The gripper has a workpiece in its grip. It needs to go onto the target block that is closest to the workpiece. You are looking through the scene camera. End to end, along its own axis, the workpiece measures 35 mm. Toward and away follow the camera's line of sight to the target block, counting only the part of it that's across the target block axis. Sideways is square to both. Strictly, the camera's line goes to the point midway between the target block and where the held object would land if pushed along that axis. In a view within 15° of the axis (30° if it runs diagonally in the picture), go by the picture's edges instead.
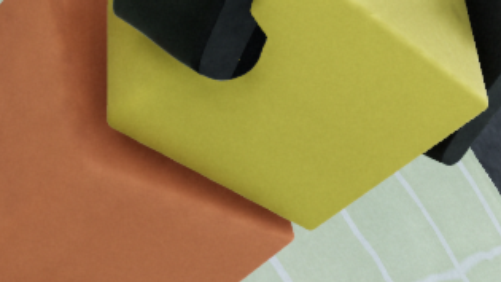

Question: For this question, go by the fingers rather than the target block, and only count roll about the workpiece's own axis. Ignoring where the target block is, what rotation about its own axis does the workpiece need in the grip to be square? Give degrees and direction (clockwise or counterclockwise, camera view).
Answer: 12.6° counterclockwise
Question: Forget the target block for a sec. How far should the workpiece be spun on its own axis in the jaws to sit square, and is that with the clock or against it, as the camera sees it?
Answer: 12.6 degrees against the clock
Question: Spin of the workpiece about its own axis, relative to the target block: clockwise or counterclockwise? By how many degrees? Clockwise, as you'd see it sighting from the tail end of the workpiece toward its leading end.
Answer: clockwise, 8.5°
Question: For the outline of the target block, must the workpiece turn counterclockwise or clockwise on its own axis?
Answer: counterclockwise
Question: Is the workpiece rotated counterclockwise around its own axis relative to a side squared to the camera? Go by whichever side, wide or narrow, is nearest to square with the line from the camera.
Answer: yes
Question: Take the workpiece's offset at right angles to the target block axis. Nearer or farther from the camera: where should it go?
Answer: nearer
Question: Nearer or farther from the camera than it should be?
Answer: farther
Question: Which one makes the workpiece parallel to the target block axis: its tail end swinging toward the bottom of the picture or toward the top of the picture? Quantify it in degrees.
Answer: up, 2.3°
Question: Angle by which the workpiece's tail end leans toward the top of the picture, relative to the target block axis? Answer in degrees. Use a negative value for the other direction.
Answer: -2.3
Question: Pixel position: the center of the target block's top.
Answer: (177, 103)
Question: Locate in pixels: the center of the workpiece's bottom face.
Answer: (210, 95)
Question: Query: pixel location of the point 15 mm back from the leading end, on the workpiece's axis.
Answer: (282, 36)
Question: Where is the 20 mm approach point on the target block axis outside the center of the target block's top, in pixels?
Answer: (273, 15)
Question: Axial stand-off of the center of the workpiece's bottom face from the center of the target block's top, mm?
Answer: 1.2 mm
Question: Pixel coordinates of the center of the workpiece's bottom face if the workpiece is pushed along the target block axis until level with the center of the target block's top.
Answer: (205, 100)
